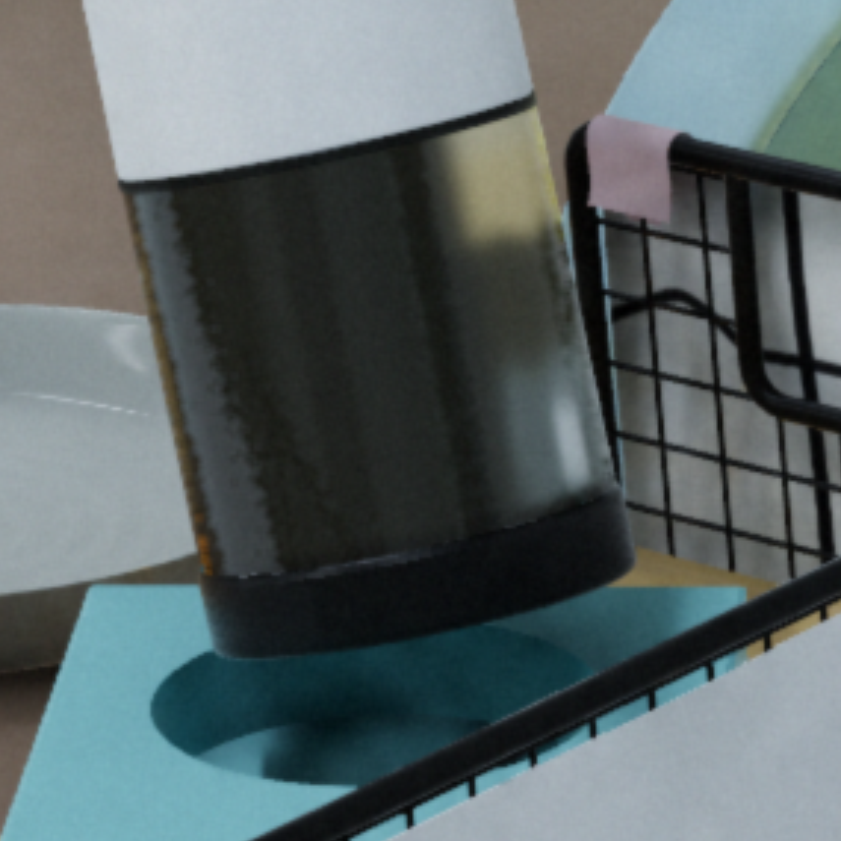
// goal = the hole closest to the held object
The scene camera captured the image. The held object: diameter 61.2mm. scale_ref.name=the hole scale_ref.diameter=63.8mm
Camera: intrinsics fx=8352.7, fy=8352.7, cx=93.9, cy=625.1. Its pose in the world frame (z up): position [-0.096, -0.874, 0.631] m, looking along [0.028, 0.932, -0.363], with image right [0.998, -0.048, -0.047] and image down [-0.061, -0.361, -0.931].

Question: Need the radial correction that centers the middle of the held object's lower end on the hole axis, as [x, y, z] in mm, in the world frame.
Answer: [-7.8, -4.3, 0.0]
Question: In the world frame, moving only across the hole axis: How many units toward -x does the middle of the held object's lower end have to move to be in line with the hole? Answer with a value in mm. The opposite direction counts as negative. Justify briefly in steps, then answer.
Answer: Move to the right ≈ -7.5 mm, along [1.00, -0.07, 0.00]
Move further from the camera ≈ -4.8 mm, along [0.07, 1.00, 0.00]
x: -7.5 × 1.0 + -4.8 × 0.07 = -7.8 mm
Answer: 7.8
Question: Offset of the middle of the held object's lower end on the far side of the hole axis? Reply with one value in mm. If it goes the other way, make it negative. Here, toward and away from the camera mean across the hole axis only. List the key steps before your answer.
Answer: Lower end at [425, 610], hole at [376, 699]
Gap along the axis ≈ 11.4 mm
Pushed straight in, it lands at [428, 685]
Its miss has a component of 12.7 px further from the camera
Scale that way ≈ 2.63 px/mm
Offset = 12.7 / 2.63 = 4.8 mm
Answer: 4.8
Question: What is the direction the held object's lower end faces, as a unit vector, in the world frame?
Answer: [0.15, -0.25, -0.96]
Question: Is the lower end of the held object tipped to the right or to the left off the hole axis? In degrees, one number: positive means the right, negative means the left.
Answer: 10
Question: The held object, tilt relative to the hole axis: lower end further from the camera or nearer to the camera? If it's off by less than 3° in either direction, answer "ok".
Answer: Nearer
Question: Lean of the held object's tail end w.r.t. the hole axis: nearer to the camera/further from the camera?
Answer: Further
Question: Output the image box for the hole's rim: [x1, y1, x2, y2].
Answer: [151, 617, 602, 786]
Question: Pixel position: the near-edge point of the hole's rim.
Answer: [378, 786]
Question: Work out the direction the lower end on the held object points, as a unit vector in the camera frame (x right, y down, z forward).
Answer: [0.21, 0.97, 0.11]
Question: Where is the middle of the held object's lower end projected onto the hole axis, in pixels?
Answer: [373, 624]
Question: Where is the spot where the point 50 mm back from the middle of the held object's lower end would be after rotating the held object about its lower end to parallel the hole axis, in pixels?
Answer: [414, 275]
